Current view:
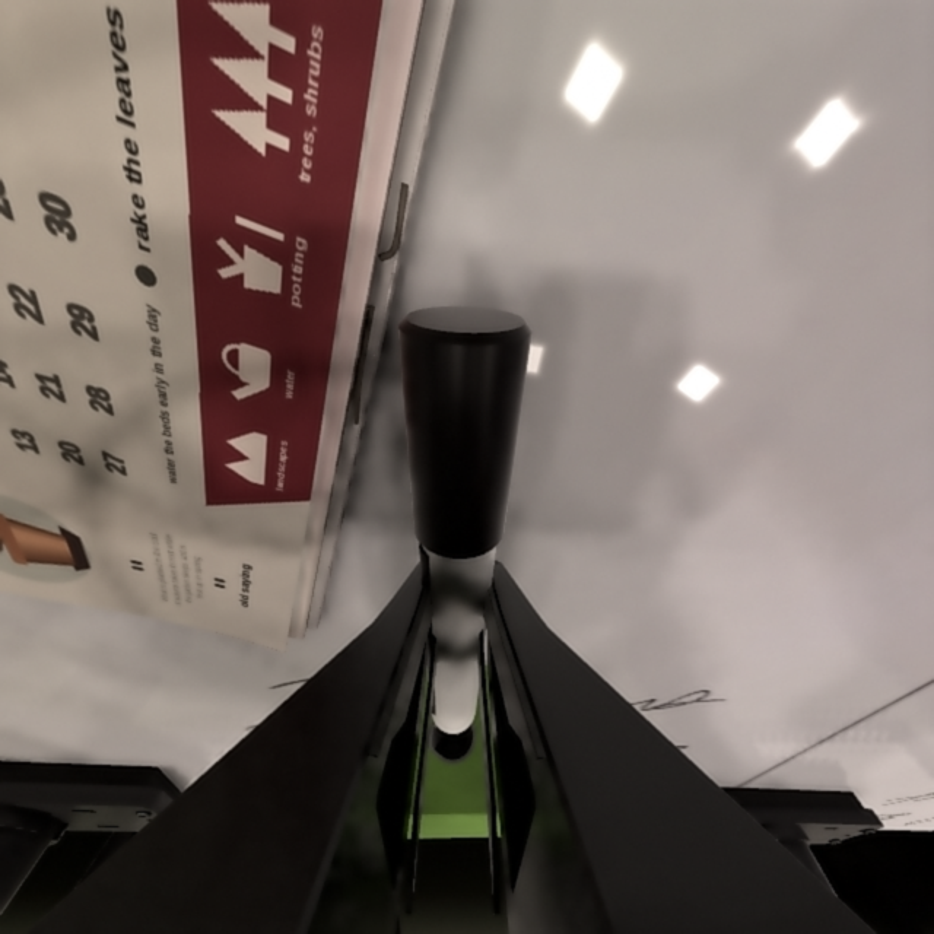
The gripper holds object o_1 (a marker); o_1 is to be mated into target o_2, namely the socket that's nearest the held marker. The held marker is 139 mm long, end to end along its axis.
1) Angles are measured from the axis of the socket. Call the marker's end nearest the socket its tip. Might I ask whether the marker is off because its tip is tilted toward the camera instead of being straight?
No
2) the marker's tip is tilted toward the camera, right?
no
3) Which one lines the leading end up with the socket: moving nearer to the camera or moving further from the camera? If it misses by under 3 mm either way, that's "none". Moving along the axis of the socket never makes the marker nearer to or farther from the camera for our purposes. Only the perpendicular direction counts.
none
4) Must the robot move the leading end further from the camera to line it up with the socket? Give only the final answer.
yes
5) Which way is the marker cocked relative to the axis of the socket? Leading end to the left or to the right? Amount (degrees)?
0 degrees
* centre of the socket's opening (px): (452, 734)
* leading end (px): (453, 708)
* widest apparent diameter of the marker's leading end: 51 px
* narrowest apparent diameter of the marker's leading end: 44 px
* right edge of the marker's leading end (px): (475, 709)
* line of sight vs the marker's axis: 20 degrees
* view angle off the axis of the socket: 19 degrees
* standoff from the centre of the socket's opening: 0.0317 m
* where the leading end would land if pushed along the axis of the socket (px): (452, 741)
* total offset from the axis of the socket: 0.0024 m
